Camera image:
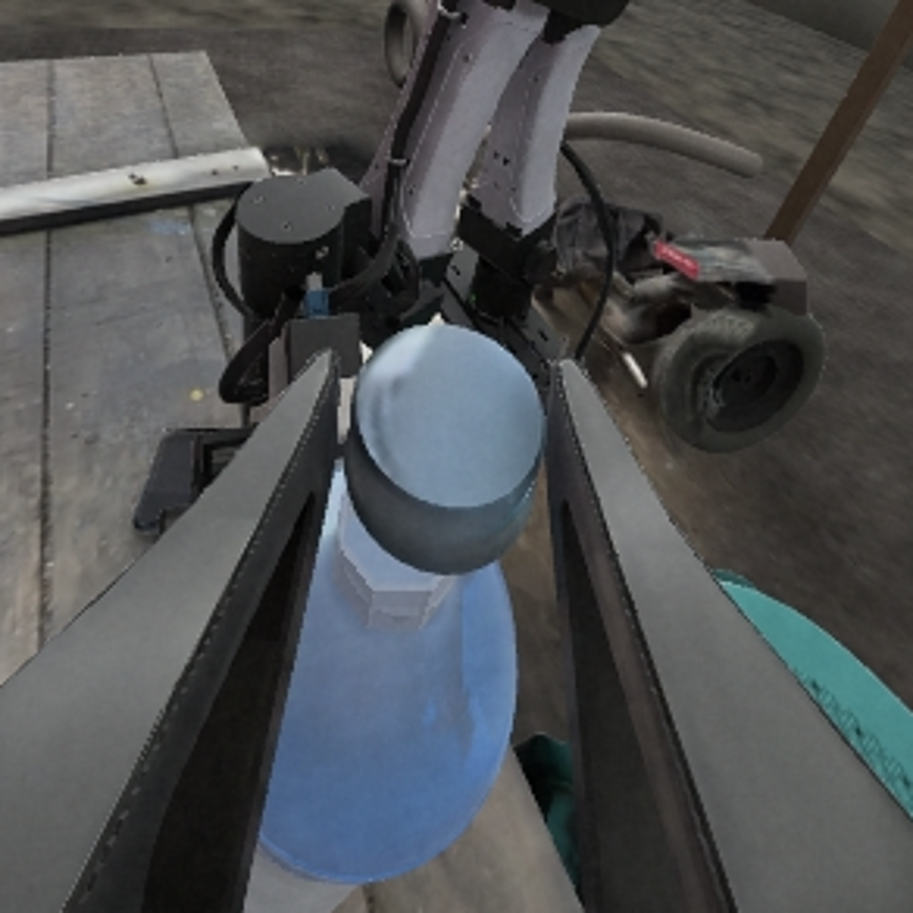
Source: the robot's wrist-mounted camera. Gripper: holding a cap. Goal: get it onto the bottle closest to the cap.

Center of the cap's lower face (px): (440, 461)
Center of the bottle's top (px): (405, 516)
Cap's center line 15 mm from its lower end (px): (452, 420)
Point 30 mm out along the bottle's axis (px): (426, 430)
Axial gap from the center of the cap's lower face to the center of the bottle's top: 30 mm
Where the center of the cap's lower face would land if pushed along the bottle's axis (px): (416, 544)
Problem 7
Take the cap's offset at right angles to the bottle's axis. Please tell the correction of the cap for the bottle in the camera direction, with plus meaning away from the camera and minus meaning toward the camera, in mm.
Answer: +4 mm
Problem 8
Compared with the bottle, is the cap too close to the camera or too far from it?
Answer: Too close
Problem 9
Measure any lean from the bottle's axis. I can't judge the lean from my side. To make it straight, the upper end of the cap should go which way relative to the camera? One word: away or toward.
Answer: away
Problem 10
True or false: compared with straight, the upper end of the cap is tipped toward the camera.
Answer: True
